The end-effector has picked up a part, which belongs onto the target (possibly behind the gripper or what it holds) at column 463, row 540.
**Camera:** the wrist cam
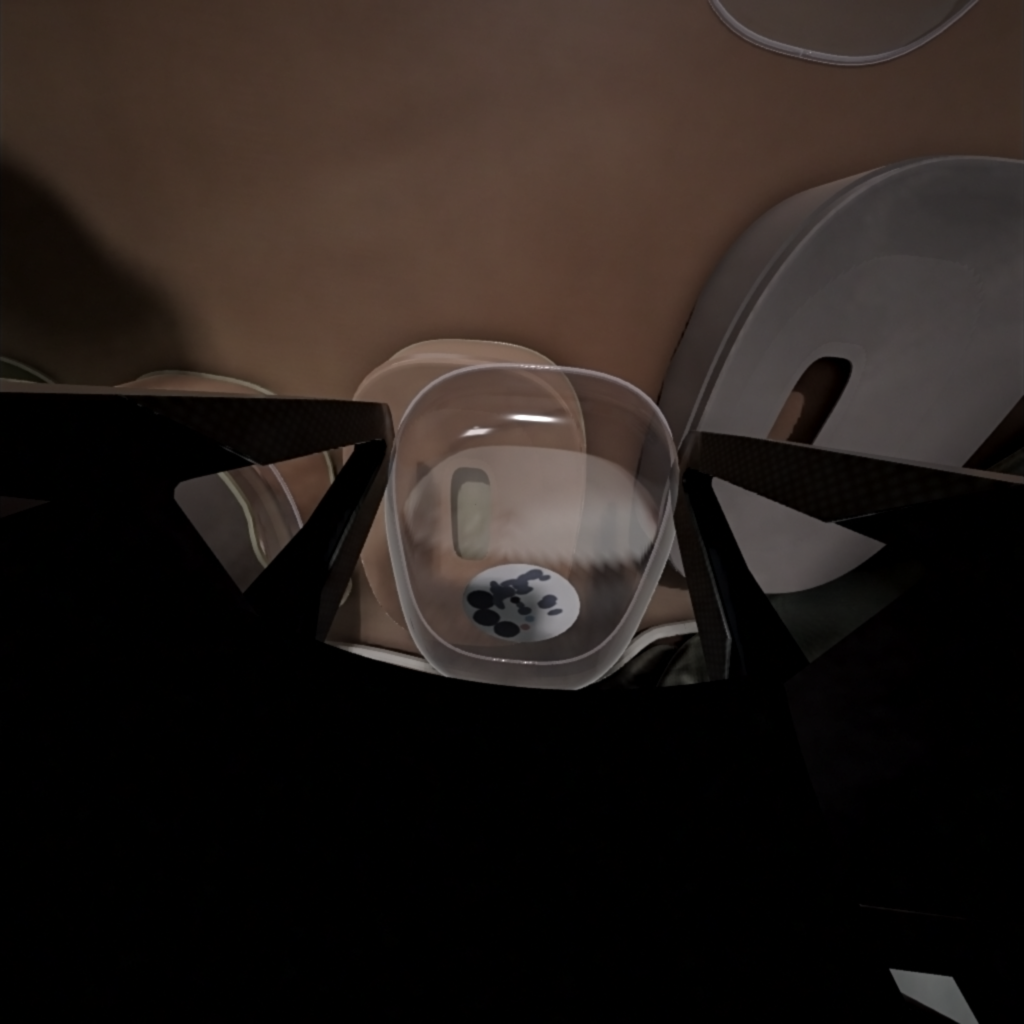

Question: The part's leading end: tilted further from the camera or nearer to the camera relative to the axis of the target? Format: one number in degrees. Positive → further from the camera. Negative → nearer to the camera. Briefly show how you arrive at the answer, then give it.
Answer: If it were straight, the part would be seen about 39° from end-on
It's seen about 43° from end-on
Its rear end leans 43 - 39 = 4° further from the camera, so its leading end points nearer to the camera
=> -4

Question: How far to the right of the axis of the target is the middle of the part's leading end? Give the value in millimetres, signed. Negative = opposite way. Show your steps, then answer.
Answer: Leading end at [522, 559], target at [463, 540]
Gap along the axis ≈ 9.6 mm
Pushed straight on, it lands at [523, 544]
Its miss has a component of 59.6 px to the right
Scale that way ≈ 2.46 px/mm
Offset = 59.6 / 2.46 = 24.2 mm
=> +24.2

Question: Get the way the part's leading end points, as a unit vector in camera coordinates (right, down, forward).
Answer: [0.07, -0.57, 0.82]

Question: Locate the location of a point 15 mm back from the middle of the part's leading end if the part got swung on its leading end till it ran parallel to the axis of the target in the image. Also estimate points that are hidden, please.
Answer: [521, 587]
